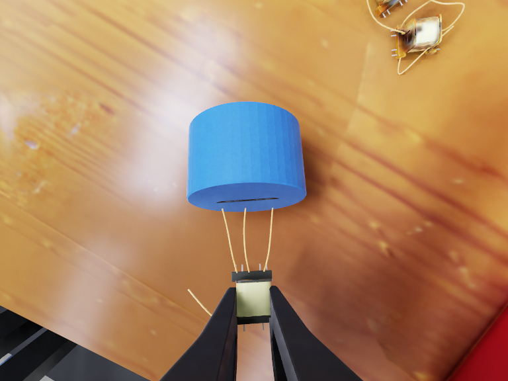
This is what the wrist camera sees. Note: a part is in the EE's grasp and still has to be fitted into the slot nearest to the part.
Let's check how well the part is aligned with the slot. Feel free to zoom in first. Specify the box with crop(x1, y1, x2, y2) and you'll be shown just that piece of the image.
crop(110, 150, 340, 380)
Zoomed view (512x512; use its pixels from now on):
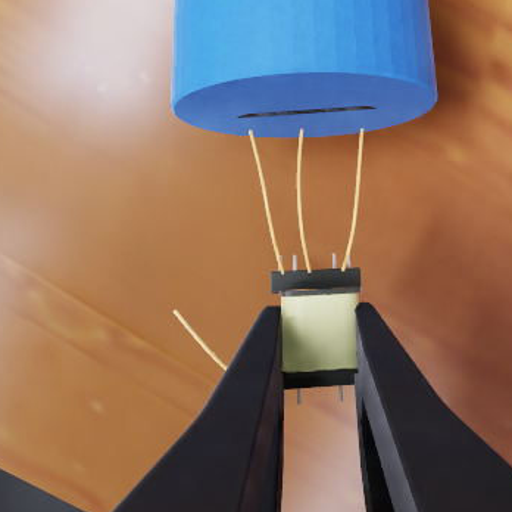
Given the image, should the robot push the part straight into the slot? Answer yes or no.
No. Roll the part 13° counterclockwise, as seen from its rear end. Then push it straight in.
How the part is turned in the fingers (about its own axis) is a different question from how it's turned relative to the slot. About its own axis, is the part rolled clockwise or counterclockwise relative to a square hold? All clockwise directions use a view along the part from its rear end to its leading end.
Clockwise
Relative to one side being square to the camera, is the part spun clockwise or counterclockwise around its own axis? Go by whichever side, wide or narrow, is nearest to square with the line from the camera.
Clockwise
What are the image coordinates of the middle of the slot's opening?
(305, 111)
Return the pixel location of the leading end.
(307, 129)
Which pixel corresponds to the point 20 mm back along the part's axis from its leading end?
(311, 234)
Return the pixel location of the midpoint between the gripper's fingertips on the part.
(317, 331)
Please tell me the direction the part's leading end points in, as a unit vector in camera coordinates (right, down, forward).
[-0.05, -0.95, 0.30]
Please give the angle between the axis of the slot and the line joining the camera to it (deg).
76
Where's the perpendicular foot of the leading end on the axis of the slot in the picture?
(306, 129)
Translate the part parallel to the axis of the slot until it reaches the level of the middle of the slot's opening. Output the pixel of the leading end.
(306, 111)
